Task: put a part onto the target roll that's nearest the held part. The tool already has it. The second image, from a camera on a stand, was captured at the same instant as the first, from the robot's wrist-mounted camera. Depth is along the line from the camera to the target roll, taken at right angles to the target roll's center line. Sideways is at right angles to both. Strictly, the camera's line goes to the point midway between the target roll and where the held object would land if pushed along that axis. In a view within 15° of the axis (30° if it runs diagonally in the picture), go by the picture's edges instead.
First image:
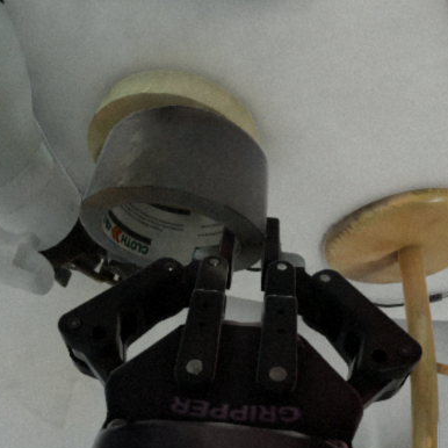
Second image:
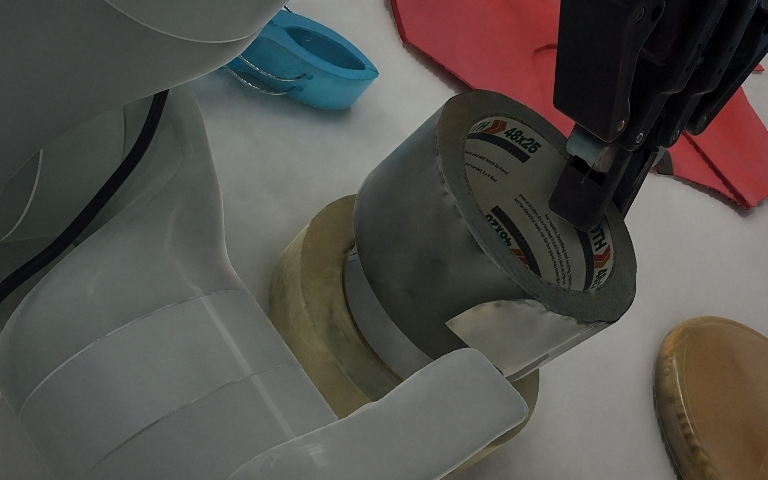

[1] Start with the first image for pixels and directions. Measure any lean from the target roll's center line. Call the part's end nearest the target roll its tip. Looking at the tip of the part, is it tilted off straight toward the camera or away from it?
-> Toward
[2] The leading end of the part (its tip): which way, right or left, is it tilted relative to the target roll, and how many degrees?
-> Left, 2.1°
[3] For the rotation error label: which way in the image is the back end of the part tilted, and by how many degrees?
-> Right, 2.1°
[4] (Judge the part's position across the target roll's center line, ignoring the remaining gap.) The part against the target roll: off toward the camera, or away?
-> toward the camera
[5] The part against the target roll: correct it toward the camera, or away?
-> away
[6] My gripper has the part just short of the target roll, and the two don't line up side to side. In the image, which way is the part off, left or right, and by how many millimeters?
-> Right, 10.4 mm
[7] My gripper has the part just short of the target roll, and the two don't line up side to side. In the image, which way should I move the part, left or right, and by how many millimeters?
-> Left, 10.4 mm
